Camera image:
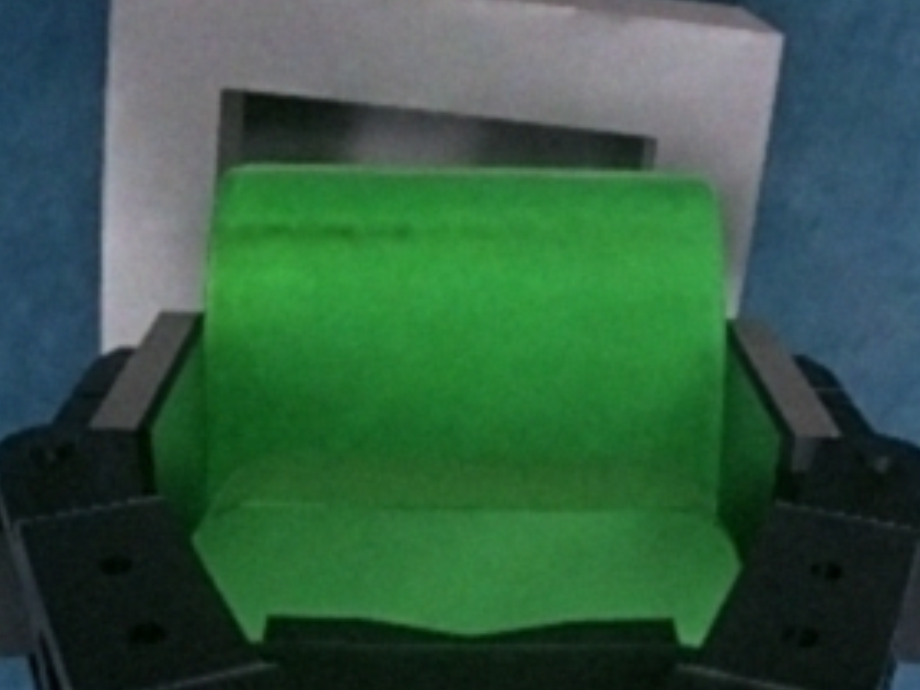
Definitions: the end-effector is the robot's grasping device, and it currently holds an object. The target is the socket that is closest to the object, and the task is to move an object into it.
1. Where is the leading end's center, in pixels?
(461, 379)
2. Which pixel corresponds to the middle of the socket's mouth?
(416, 319)
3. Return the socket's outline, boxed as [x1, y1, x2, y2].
[204, 87, 658, 526]
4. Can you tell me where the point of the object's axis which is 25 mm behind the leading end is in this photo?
(462, 422)
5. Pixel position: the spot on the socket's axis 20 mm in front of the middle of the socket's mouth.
(402, 369)
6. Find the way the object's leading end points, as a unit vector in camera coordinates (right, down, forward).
[-0.02, -0.08, 1.00]
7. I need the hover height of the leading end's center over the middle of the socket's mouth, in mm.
9.8 mm
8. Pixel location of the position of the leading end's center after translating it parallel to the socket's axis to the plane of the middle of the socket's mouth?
(464, 354)
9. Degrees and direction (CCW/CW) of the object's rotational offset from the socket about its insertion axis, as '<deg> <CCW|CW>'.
5.2 CCW
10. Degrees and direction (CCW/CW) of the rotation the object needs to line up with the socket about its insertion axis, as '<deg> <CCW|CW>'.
5.2 CW
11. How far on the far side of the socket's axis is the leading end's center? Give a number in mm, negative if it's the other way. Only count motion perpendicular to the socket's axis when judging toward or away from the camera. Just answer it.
4.1
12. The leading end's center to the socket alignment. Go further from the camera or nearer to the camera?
Nearer
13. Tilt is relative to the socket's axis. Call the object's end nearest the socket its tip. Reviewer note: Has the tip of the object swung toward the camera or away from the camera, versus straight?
The tip has swung 11.3° away from the camera.
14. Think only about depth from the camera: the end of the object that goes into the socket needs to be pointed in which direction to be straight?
Toward the camera
